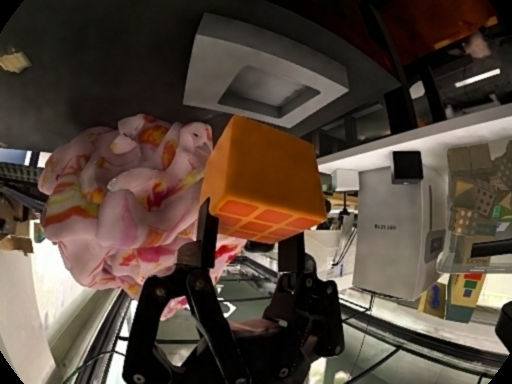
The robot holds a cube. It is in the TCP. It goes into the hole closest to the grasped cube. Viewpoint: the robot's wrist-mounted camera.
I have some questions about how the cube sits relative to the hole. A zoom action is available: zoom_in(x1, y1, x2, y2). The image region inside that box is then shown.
zoom_in(90, 10, 390, 310)
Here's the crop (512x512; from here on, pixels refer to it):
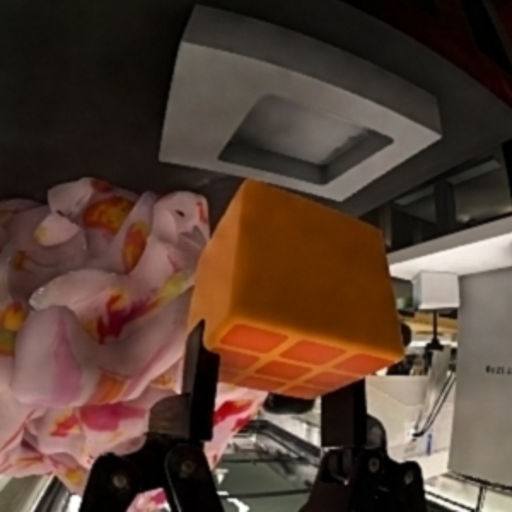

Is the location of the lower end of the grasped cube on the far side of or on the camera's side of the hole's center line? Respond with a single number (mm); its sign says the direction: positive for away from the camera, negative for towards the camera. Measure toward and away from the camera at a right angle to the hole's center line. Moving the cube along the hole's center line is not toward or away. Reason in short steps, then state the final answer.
Leading end at (284, 242), hole at (299, 147)
Gap along the axis ≈ 43.2 mm
Pushed straight in, it lands at (290, 153)
Its miss has a component of 6.5 px away from the camera
Scale that way ≈ 1.18 px/mm
Offset = 6.5 / 1.18 = 5.5 mm
So: +5.5

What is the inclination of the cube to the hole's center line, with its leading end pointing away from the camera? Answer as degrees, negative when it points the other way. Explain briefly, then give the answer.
If it were straight, the cube would be seen about 72° from end-on
It's seen about 49° from end-on
Its back end leans 72 - 49 = 23° towards the camera, so its leading end points away from the camera
So: +23
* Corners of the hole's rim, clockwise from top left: (253, 88), (395, 139), (329, 188), (217, 160)
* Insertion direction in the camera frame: [0.07, -0.99, 0.12]
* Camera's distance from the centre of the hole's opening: 16.1 cm
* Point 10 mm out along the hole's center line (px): (298, 166)
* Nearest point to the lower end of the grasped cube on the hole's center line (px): (293, 238)
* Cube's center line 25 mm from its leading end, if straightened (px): (279, 301)
